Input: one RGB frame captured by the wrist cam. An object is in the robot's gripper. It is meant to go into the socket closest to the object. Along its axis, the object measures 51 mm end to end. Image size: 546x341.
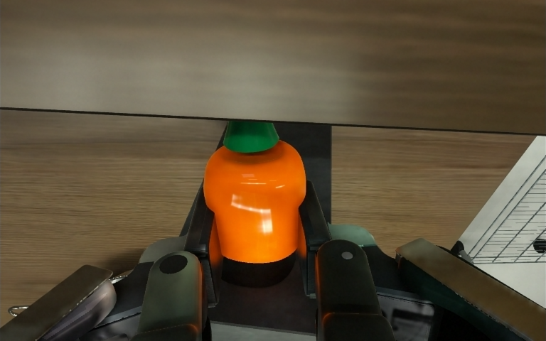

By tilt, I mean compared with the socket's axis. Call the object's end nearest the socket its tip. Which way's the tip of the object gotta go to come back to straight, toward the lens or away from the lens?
Away

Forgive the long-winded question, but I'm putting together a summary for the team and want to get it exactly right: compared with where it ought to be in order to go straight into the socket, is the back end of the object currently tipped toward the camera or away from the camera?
Away

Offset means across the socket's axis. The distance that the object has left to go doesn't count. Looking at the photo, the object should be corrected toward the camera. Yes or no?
No

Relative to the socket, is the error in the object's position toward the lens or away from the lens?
Toward the lens

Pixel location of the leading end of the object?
[258, 234]

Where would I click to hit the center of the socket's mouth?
[254, 249]

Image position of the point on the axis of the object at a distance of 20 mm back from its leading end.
[254, 188]

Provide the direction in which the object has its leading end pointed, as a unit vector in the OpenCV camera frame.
[0.05, 0.86, 0.50]

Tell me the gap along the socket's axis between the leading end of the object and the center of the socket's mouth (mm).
20.0

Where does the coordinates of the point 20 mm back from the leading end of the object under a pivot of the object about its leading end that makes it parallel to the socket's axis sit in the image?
[255, 196]

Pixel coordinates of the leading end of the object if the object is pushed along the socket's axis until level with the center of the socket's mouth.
[261, 265]
